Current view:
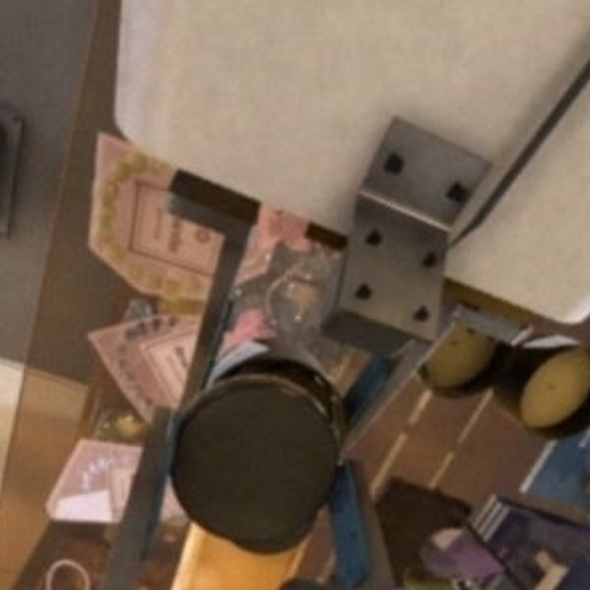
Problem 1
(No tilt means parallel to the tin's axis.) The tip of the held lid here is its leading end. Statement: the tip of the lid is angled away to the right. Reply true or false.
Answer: false
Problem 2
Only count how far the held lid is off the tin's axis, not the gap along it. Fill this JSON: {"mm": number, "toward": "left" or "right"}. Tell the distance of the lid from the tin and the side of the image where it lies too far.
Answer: {"mm": 10.2, "toward": "left"}
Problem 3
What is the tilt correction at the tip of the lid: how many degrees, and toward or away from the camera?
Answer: 4.7° toward the camera
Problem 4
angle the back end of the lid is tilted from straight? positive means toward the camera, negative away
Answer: +4.7°
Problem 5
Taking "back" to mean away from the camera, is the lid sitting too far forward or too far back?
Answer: too far back
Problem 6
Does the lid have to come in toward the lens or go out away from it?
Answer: in
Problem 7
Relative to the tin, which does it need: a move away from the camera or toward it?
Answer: toward
